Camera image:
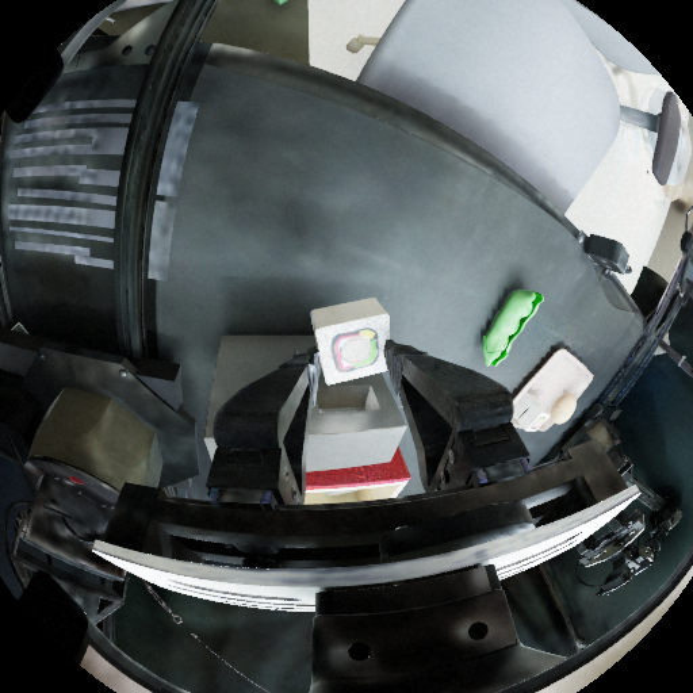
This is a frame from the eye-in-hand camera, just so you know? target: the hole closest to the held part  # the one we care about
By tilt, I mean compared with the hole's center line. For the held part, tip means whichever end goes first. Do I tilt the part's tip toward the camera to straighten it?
Yes.

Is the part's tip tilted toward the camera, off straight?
No.

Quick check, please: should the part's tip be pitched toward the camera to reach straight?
Yes

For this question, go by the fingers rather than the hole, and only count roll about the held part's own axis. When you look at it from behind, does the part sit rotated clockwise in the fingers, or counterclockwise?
counterclockwise

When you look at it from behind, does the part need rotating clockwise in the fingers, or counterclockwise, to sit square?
clockwise

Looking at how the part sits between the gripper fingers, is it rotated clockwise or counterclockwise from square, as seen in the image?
Counterclockwise

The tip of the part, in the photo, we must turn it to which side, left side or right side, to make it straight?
left

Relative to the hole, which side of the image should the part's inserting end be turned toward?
Left
